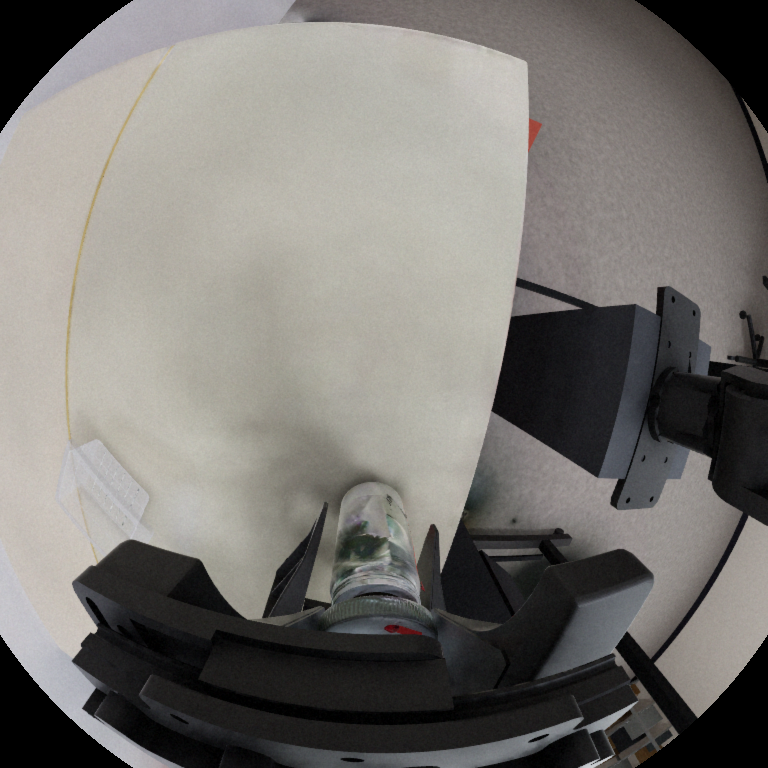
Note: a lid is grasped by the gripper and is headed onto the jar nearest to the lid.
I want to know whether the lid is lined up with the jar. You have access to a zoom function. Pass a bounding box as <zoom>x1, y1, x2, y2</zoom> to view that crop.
<zoom>280, 520, 460, 700</zoom>
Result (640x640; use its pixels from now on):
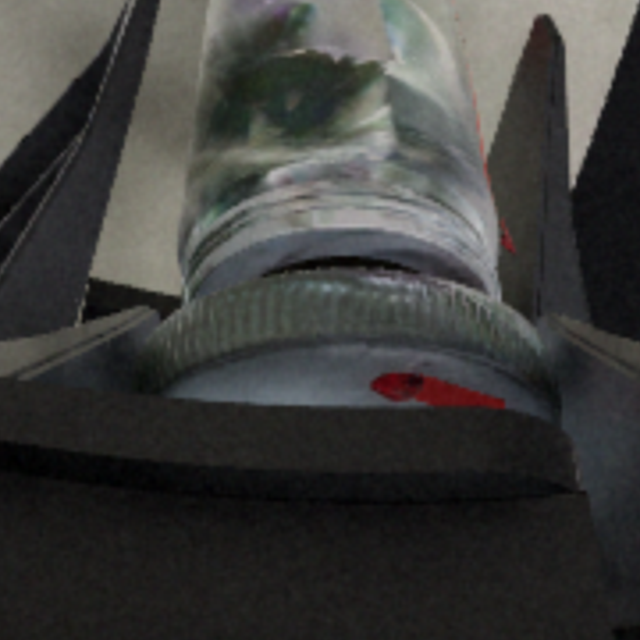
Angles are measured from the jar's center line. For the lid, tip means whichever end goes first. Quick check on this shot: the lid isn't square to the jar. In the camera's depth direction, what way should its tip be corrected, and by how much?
Away from the camera, 2°
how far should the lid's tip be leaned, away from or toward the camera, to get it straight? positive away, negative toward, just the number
+2°
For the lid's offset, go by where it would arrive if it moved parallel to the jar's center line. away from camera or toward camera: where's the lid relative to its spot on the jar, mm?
toward camera, 9.5 mm
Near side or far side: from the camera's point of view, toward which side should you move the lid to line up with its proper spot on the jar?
Far side
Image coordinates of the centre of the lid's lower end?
(343, 390)
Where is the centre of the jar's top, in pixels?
(341, 329)
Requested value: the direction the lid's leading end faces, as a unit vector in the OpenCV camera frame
[-0.05, -0.18, 0.98]
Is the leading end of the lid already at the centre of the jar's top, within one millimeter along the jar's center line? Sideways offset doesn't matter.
no
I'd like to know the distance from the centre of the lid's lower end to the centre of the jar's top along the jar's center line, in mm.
19.2 mm
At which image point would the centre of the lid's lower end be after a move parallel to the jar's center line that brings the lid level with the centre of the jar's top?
(338, 288)
